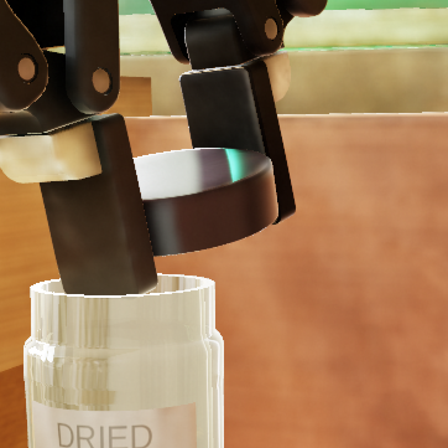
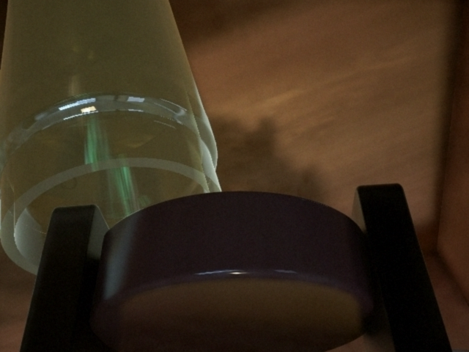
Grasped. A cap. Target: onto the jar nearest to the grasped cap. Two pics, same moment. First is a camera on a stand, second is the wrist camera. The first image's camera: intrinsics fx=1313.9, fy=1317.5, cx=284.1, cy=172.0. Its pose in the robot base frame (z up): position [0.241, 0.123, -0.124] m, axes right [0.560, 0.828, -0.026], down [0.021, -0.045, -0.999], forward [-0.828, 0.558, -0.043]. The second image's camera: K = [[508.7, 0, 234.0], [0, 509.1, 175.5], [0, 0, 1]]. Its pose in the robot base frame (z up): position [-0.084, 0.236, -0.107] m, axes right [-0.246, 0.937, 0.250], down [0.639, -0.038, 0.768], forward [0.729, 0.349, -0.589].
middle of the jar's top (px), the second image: [119, 230]
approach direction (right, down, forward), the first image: [0.03, 1.00, 0.04]
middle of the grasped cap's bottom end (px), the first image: [179, 225]
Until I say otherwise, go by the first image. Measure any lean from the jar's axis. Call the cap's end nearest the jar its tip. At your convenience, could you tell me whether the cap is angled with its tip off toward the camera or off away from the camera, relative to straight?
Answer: Away
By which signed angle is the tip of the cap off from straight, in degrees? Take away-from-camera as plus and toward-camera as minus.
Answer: +11°
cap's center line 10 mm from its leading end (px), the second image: [234, 318]
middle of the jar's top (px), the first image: [123, 283]
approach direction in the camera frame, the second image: [-0.25, -0.77, 0.59]
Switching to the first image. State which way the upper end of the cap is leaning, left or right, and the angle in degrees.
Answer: Left, 6 degrees
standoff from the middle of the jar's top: 10.9 mm
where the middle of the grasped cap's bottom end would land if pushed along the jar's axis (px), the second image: [217, 207]
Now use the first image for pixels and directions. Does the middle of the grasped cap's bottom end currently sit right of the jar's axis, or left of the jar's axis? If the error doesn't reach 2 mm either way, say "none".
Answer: right
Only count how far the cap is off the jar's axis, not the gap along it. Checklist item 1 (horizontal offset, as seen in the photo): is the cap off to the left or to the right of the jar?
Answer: Right
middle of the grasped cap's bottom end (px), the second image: [232, 259]
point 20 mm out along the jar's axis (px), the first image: [120, 188]
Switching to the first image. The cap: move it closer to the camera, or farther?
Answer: Closer
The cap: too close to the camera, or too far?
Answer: Too far
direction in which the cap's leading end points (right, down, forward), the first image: [0.12, 0.96, 0.24]
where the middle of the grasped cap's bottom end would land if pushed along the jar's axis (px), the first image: [181, 274]
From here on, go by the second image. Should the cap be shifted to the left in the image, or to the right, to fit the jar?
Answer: It should be shifted to the left.
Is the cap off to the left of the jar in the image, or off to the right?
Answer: It's off to the right.
